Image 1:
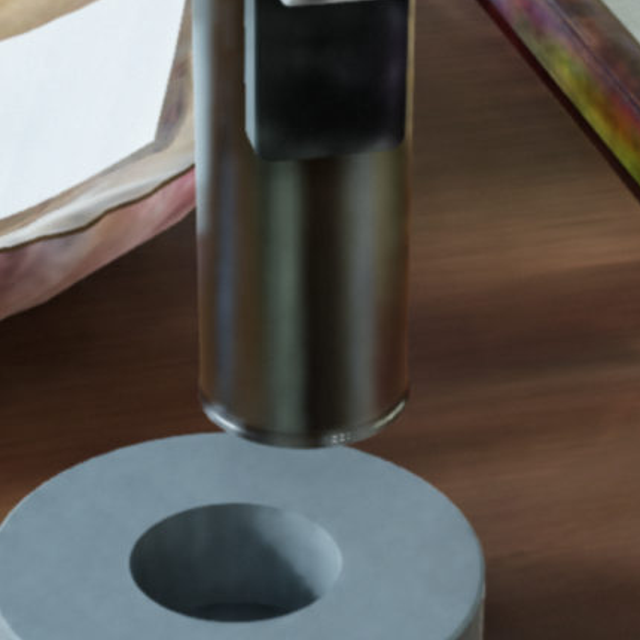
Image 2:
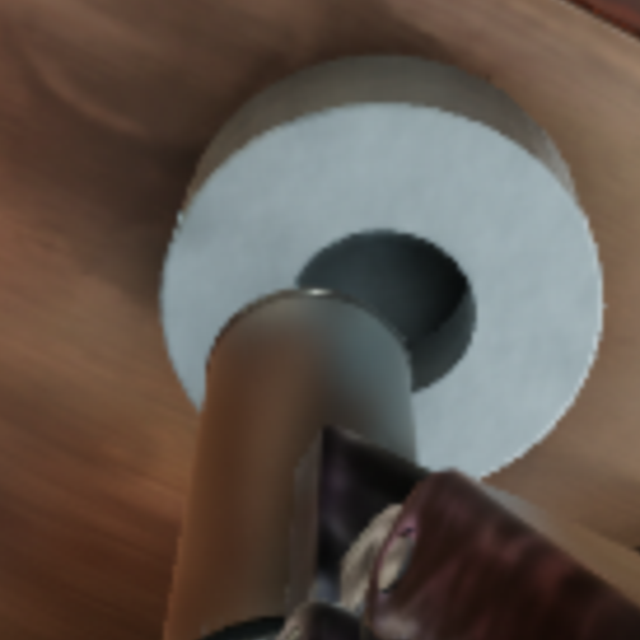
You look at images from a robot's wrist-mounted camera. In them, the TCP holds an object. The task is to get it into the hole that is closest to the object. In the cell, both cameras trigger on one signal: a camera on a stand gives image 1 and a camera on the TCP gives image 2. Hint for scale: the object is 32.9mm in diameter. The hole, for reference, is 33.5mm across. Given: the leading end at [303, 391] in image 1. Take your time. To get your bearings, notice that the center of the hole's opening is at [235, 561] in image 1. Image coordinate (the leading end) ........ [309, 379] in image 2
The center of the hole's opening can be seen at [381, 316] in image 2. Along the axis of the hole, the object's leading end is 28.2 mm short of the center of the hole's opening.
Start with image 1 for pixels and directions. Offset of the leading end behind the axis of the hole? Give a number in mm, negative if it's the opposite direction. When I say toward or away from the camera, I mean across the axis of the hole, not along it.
+5

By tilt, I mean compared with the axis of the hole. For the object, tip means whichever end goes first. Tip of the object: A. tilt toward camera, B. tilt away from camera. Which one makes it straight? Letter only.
A

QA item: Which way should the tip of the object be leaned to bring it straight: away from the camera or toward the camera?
The tip should be leaned 2° toward the camera.

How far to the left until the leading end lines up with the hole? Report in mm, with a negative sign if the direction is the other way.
+11

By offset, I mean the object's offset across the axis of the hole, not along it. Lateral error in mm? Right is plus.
11 mm
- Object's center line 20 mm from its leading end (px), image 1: [303, 280]
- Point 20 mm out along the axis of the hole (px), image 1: [235, 454]
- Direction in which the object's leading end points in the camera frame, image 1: [0.00, 0.83, 0.55]
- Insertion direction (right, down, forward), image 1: [-0.01, 0.85, 0.52]
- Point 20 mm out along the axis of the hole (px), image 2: [381, 372]
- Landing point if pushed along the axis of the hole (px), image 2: [316, 300]
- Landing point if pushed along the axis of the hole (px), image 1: [302, 542]

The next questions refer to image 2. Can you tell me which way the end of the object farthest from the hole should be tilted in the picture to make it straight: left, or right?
Left
